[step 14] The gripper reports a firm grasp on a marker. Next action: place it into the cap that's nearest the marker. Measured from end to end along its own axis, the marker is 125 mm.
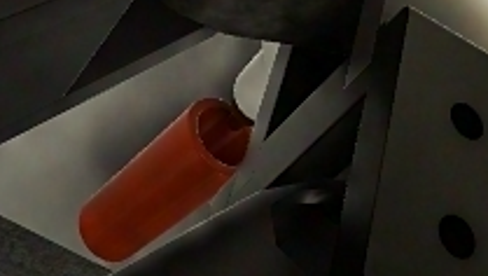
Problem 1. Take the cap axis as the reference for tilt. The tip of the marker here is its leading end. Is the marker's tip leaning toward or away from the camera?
It's leaning away from the camera.

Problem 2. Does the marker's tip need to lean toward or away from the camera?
It needs to lean toward the camera.

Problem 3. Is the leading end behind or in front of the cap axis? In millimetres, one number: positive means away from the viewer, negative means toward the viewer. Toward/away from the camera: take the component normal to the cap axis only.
1

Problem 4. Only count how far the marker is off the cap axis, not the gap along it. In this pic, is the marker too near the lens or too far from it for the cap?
Too far

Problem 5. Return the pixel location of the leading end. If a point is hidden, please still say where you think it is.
[228, 129]

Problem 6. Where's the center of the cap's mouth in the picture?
[224, 135]

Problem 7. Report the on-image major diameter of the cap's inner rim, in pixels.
65 px

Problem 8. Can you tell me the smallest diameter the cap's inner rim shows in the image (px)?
43 px

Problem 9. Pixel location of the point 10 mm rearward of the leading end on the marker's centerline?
[254, 102]

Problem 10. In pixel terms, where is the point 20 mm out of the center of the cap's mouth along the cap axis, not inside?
[296, 77]

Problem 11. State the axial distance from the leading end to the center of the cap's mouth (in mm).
0 mm

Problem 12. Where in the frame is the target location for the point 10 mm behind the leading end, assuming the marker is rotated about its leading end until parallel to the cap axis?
[263, 101]

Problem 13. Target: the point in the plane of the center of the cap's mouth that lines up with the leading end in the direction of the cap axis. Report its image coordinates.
[227, 130]
